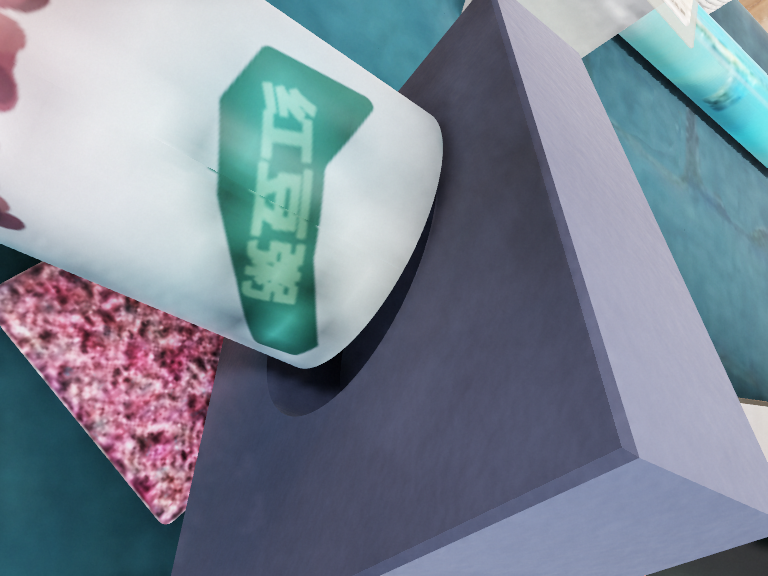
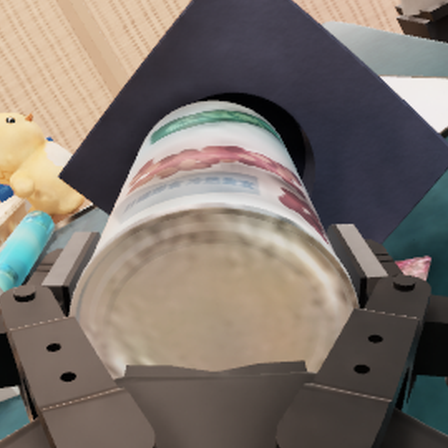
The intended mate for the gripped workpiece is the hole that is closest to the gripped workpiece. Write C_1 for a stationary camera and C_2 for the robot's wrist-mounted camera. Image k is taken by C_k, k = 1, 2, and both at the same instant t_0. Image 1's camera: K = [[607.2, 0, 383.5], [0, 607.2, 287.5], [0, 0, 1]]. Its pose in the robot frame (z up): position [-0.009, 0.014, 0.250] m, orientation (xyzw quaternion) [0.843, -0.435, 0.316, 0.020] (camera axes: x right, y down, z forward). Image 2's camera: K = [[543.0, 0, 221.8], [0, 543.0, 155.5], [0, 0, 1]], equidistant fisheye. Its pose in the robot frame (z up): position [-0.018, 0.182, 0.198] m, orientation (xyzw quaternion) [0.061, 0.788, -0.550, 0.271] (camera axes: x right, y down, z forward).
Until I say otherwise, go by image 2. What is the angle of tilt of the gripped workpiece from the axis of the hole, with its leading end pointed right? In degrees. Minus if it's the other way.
+1

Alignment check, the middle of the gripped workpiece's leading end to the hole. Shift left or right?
right

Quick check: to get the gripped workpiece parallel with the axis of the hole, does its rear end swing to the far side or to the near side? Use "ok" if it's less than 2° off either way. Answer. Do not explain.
ok

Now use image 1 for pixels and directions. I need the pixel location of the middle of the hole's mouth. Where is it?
[340, 270]

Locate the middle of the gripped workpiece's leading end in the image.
[352, 236]

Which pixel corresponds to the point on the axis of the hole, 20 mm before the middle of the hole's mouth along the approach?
[263, 232]

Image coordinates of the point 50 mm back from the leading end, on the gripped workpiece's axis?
[141, 123]

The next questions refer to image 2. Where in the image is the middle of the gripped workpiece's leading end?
[213, 177]

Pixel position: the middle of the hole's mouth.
[233, 175]

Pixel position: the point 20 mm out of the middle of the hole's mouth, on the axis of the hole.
[235, 191]

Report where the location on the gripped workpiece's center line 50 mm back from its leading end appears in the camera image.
[214, 226]

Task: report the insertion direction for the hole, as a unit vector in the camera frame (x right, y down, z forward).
[-0.03, -0.27, 0.96]

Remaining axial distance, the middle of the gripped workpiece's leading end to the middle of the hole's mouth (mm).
1 mm

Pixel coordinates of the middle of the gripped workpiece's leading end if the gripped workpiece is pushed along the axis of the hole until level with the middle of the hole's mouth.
[213, 177]

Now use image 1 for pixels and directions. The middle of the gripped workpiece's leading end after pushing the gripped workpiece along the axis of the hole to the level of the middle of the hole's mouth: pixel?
[355, 238]
